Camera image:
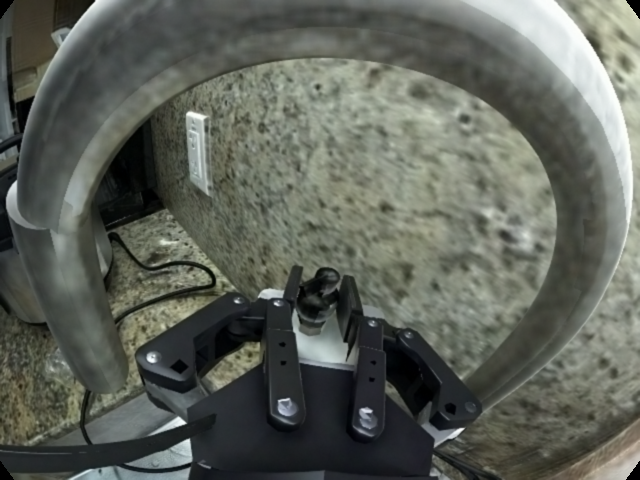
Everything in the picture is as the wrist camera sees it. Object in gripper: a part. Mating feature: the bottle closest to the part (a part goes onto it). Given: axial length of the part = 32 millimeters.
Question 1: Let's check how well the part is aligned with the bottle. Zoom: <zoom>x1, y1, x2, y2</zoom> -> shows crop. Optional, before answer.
<zoom>270, 270, 370, 370</zoom>
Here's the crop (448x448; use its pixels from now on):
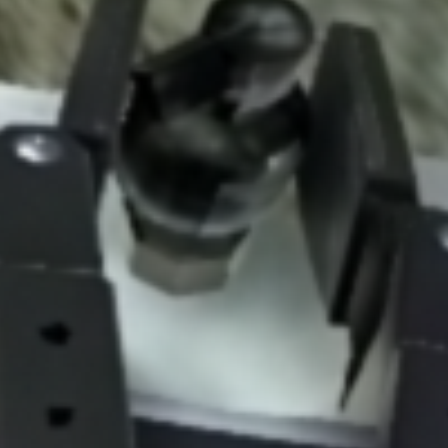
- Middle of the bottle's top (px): [188, 210]
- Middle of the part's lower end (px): [200, 168]
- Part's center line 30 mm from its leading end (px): [259, 25]
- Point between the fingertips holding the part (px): [222, 76]
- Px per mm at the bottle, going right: 6.8
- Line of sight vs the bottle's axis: 38°
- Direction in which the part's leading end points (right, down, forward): [-0.26, 0.76, 0.59]
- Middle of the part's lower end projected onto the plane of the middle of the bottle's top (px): [191, 212]
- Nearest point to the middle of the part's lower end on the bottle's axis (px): [197, 166]
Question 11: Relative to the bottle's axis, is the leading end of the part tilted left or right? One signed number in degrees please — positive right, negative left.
-7
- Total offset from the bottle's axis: 0.5 mm
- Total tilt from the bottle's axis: 7°
